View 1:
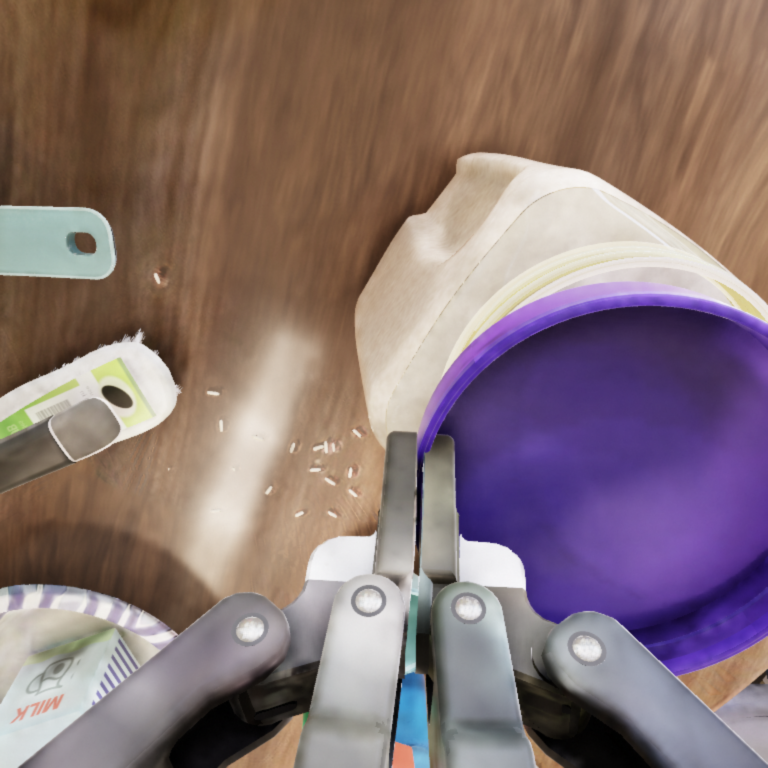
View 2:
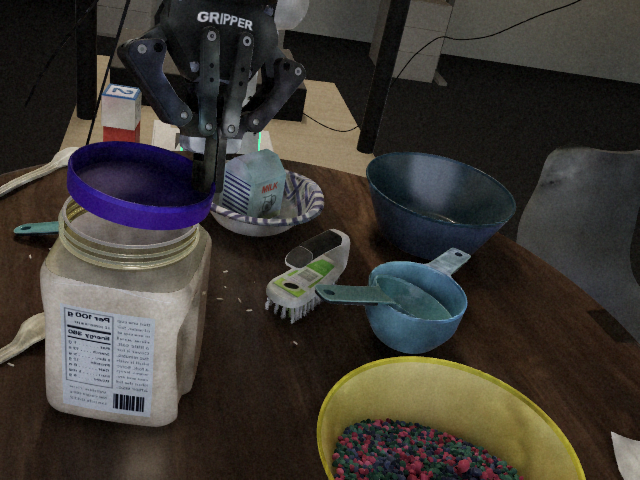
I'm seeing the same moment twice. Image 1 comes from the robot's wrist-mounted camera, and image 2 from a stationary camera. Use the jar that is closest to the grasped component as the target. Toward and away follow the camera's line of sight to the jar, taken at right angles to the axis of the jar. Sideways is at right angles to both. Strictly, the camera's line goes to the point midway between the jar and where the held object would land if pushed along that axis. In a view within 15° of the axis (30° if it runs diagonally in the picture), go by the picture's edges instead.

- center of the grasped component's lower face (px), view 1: (608, 473)
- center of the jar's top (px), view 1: (625, 437)
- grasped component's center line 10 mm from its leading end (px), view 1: (620, 494)
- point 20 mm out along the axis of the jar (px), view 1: (664, 477)
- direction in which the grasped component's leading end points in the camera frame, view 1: [0.05, -0.34, 0.94]
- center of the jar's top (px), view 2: (133, 209)
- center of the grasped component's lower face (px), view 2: (140, 195)
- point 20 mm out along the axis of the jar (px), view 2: (133, 183)
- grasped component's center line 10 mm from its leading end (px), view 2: (143, 181)
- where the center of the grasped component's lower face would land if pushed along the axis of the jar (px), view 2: (140, 204)
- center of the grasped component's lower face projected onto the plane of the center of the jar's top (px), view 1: (596, 458)
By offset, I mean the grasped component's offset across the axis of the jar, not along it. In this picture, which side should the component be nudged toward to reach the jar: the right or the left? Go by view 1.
It should be nudged toward the right.
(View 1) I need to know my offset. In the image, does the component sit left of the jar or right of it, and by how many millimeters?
Left of it, 9 mm
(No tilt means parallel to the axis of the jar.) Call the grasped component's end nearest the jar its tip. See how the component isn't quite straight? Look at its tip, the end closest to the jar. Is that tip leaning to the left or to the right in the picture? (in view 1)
Right
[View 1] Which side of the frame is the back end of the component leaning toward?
Left
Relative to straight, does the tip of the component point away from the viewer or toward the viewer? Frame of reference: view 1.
away
